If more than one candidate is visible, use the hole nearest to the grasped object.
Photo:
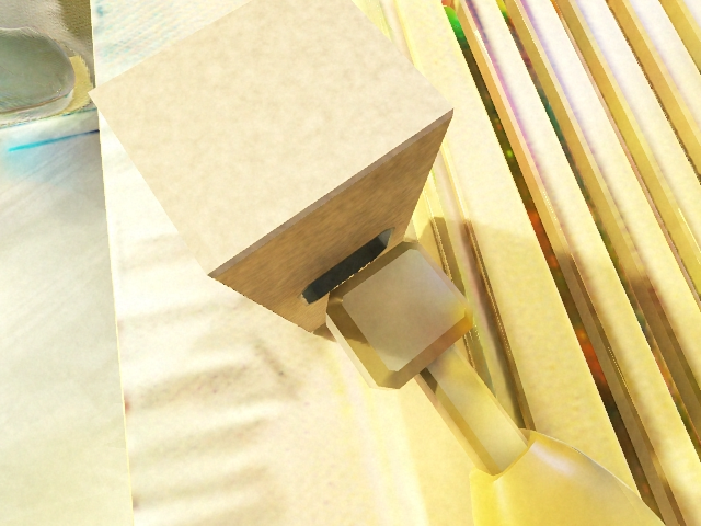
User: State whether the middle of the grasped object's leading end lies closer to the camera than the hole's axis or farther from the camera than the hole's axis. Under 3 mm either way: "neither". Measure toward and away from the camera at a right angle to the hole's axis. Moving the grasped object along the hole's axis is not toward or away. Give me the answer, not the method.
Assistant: closer

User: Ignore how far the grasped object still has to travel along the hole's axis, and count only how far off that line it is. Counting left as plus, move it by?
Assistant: 2.1 mm

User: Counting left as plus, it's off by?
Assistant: -2.1 mm

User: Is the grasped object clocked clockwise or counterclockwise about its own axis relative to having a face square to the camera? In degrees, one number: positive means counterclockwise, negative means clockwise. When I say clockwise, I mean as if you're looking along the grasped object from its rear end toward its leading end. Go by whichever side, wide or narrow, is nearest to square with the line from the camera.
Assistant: -15.8

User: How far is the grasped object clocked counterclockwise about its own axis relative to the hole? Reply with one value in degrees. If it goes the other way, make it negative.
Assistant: -6.8

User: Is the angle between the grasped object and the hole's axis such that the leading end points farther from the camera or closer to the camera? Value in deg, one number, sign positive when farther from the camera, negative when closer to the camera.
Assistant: 2.2

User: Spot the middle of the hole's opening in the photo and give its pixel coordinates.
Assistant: (347, 269)

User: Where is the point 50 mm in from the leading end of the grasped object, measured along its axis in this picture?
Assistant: (518, 470)

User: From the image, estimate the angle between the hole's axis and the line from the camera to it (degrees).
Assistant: 78.4°

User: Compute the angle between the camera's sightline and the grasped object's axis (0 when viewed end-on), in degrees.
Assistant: 78.7°

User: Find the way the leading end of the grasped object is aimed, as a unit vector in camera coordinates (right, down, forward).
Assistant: [-0.60, -0.76, 0.25]

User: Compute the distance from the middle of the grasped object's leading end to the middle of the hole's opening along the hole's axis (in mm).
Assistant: 5.5 mm

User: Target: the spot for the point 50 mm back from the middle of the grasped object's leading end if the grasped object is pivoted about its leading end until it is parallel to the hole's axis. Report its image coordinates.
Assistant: (512, 469)

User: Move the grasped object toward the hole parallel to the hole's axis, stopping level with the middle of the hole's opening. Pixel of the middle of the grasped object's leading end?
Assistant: (350, 258)
